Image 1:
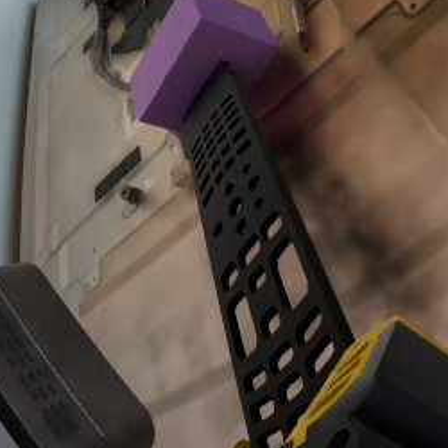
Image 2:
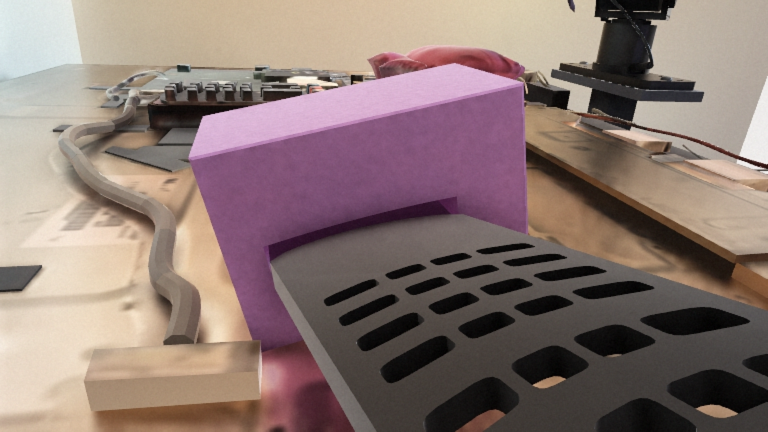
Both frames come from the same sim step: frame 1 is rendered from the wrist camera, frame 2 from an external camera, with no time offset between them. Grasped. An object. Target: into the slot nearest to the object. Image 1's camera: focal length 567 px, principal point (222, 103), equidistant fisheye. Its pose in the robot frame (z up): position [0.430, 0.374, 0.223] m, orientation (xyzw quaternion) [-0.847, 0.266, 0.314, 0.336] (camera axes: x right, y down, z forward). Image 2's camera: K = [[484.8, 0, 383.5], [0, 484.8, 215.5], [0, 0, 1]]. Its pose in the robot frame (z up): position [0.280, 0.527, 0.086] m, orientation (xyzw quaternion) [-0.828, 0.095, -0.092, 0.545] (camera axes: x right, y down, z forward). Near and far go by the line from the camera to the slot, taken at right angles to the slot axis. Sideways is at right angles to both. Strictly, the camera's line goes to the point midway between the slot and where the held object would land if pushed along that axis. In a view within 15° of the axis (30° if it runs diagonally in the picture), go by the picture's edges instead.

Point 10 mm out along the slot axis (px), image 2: (375, 250)
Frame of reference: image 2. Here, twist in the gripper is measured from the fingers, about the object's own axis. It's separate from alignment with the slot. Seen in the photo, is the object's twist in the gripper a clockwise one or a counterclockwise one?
It's a counterclockwise twist.
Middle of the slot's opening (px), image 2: (365, 232)
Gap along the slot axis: 2 mm
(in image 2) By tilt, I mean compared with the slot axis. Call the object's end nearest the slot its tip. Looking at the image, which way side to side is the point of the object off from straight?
Left
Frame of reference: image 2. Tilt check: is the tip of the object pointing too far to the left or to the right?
left
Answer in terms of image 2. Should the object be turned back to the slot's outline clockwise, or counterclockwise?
counterclockwise
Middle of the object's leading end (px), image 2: (363, 240)
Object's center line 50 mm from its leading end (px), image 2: (472, 309)
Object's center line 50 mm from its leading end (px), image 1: (219, 137)
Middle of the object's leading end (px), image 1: (206, 96)
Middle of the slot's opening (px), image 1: (205, 92)
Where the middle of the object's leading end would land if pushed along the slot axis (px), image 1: (205, 94)
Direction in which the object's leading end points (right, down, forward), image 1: [-0.16, -0.44, 0.88]
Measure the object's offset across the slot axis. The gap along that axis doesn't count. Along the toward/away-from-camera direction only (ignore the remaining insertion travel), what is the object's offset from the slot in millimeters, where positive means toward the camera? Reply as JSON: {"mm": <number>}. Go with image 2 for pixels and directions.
{"mm": -1}
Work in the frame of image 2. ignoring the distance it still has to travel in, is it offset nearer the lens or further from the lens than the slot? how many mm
further from the lens, 1 mm
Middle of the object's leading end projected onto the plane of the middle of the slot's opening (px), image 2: (361, 236)
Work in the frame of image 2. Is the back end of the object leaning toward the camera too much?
Yes
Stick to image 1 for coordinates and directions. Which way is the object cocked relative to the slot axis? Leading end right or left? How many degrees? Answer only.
Right, 1°
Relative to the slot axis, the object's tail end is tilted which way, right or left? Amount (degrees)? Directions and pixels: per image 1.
Left, 1°
